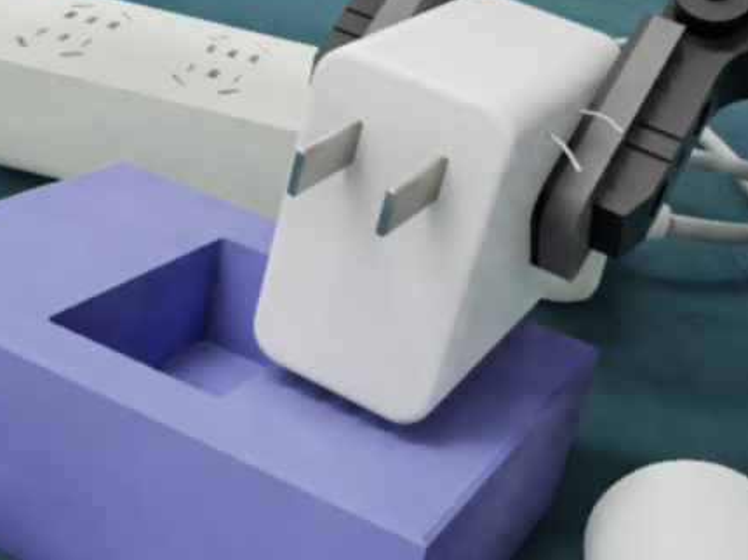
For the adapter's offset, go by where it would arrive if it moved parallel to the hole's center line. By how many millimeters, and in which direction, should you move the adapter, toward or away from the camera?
3 mm away from the camera

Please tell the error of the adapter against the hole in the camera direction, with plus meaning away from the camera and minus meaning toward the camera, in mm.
-3 mm

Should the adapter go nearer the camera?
No

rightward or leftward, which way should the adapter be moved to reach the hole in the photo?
leftward

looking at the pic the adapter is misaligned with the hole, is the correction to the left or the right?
to the left

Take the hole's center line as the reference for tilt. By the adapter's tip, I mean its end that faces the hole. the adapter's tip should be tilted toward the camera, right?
yes

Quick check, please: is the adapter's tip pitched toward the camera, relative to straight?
No
